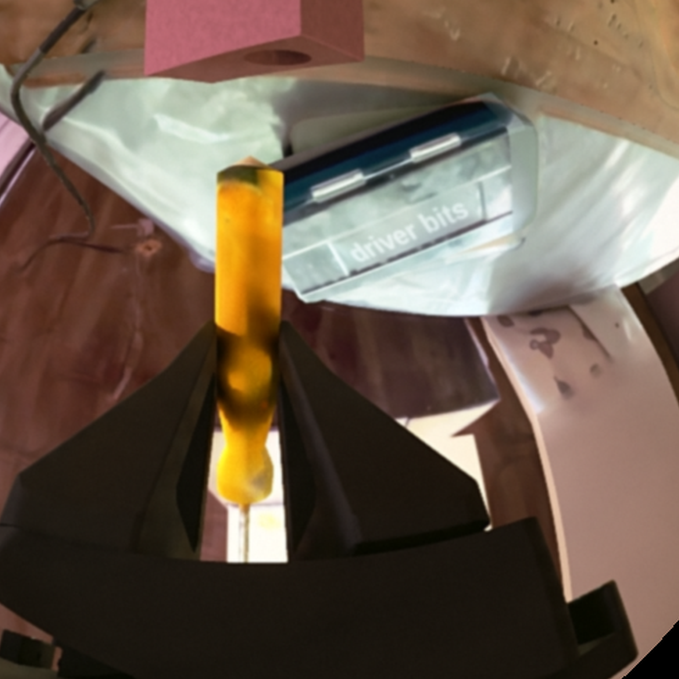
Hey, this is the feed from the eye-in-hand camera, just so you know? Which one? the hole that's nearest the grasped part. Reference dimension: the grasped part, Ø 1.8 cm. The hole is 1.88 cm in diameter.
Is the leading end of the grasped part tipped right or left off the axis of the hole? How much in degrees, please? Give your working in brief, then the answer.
Leading end at (249, 155)
50 mm back along its center line: (247, 335)
If it were straight, that would be at (248, 324)
The difference has a component of 1.0 px right
At about 3.42 px/mm, that's 1.0 / 3.42 = 0.3 mm
Its rear end leans asin(0.3 / 50) = 0° that way
=> 0°
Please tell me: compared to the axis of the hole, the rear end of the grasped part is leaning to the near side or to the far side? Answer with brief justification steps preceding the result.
Leading end at (249, 155)
50 mm back along its center line: (247, 335)
If it were straight, that would be at (248, 324)
The difference has a component of 14.2 px to the near side
At about 1.48 px/mm, that's 14.2 / 1.48 = 9.6 mm
Its rear end leans asin(9.6 / 50) = 11° that way, so its leading end points to the far side
=> Near side
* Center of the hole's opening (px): (277, 58)
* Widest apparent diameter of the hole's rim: 69 px
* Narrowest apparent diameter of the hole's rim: 16 px
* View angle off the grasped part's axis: 79°
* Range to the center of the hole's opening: 11.2 cm
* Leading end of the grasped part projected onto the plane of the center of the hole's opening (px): (250, 57)
